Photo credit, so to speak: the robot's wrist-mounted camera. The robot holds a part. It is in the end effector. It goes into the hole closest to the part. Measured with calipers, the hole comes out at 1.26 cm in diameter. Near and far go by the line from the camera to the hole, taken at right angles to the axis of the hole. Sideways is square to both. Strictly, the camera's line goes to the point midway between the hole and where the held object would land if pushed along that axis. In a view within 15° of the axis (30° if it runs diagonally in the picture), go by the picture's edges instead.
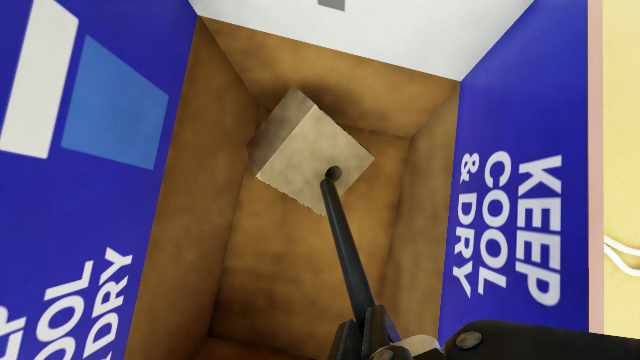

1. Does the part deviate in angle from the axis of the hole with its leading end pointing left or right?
Right
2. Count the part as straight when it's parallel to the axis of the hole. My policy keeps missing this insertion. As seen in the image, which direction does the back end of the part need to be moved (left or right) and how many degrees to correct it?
Right, 11 degrees
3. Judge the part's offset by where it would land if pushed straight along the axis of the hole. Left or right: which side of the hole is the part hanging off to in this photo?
left
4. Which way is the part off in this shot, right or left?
It's off to the left.
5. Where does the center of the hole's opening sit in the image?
(333, 174)
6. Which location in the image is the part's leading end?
(326, 182)
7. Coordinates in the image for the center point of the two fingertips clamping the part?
(372, 338)
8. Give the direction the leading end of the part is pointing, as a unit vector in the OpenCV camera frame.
[-0.16, -0.57, 0.81]
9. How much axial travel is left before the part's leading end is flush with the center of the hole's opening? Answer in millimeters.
8 mm
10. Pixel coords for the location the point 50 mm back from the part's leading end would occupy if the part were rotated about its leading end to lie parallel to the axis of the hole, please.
(361, 231)
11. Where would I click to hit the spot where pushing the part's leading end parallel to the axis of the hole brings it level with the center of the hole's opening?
(322, 177)
